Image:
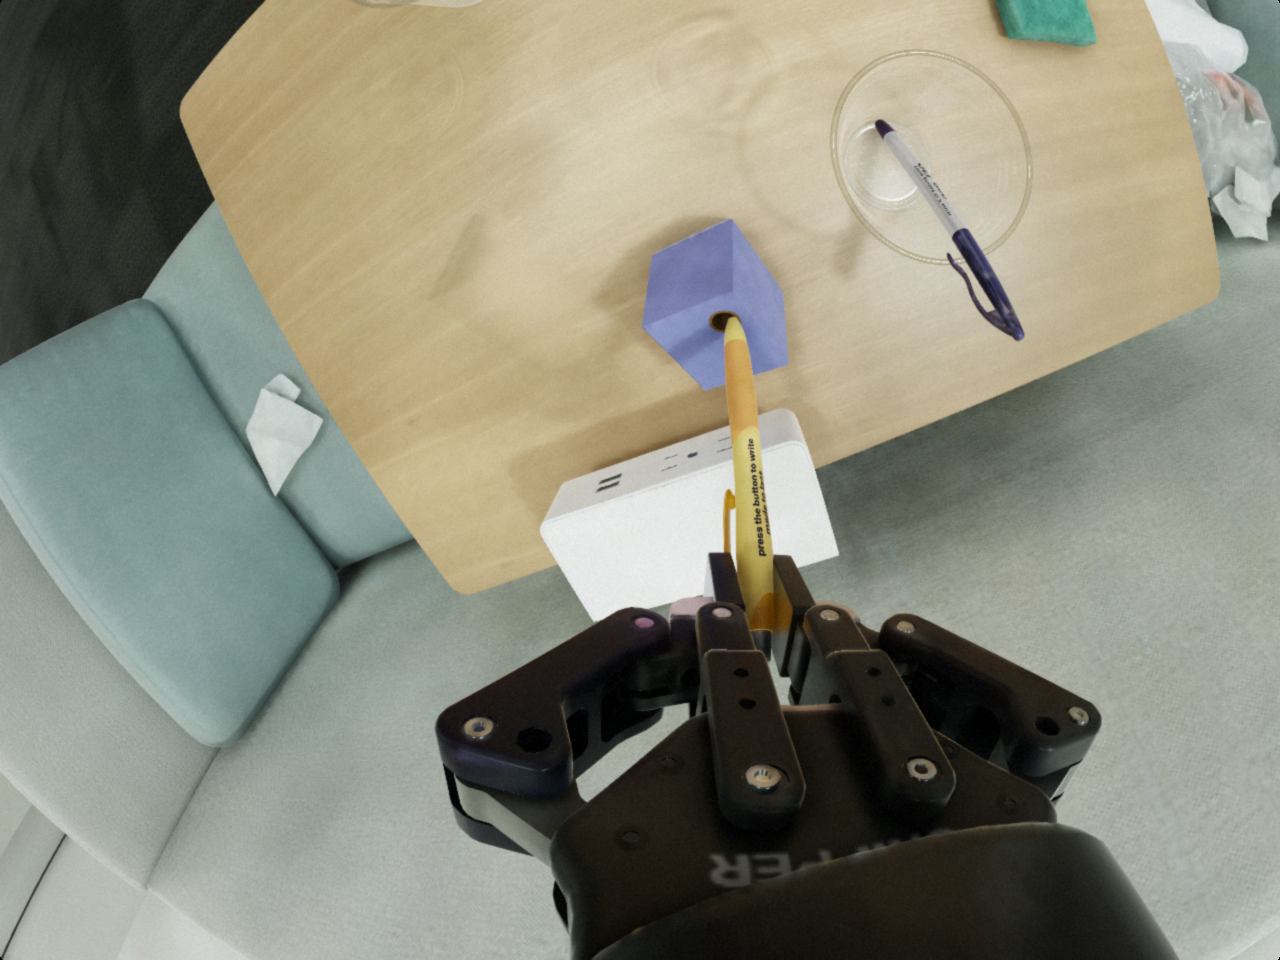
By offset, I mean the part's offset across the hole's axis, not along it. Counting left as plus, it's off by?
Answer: -3 mm
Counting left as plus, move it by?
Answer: 3 mm
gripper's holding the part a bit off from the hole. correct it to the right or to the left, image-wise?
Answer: to the left
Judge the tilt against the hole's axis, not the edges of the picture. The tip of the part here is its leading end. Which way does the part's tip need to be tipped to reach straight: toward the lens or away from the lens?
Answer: Toward the lens, by 3.5°.
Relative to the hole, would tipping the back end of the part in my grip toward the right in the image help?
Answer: No
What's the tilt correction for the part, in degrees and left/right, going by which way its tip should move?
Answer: 4.5° right
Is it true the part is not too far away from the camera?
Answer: Yes
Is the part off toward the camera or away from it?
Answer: toward
